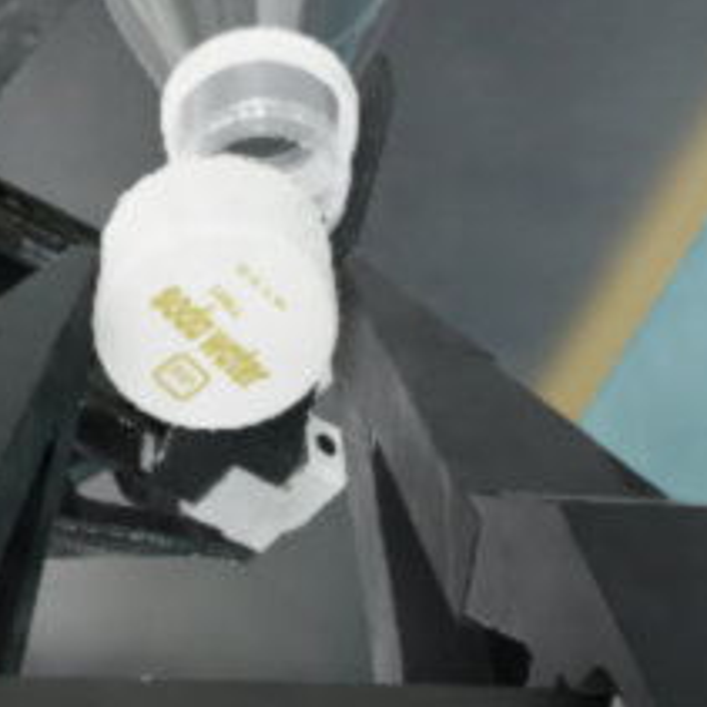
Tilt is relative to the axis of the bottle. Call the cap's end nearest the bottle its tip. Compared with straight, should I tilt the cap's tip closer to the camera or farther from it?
Closer to the camera.

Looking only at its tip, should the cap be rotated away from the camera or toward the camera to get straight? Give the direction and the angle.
Toward the camera, 9°

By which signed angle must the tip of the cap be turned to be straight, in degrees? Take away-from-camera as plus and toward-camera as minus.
-9°

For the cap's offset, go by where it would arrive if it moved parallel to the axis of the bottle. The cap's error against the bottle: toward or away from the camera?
Toward

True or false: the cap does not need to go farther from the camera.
False

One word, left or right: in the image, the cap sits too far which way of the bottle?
left
